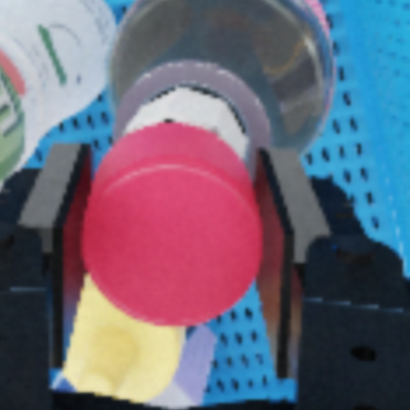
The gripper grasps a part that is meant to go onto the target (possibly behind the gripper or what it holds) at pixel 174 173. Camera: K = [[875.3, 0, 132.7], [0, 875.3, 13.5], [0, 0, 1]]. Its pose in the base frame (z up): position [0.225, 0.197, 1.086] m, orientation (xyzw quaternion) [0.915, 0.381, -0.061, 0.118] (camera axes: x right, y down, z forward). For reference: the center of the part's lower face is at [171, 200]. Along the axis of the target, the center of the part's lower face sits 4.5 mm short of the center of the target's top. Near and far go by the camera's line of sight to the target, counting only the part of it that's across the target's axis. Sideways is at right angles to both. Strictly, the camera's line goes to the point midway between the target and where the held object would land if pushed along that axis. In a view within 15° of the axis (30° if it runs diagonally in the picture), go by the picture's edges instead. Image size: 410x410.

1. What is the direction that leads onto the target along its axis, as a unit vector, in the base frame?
[0.00, 0.00, -1.00]

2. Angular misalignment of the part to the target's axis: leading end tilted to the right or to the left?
Left
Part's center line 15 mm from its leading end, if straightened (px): [157, 233]

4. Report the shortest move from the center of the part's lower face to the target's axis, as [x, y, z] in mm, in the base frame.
[-2.6, 2.4, 0.0]

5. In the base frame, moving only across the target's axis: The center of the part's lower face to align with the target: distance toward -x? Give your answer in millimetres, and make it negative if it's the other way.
2.6

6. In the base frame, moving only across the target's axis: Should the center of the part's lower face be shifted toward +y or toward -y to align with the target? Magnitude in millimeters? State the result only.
2.4 mm +y
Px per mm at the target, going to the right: 5.3

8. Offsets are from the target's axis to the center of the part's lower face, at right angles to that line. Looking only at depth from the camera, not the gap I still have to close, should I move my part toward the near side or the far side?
Toward the near side.

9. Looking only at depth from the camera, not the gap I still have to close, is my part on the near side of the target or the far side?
It's on the far side.
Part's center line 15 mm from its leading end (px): [171, 233]

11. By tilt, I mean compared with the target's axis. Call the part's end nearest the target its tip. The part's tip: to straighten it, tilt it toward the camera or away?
Toward, by 4°.

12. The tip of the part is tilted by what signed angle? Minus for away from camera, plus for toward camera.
-4°
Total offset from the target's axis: 3.5 mm
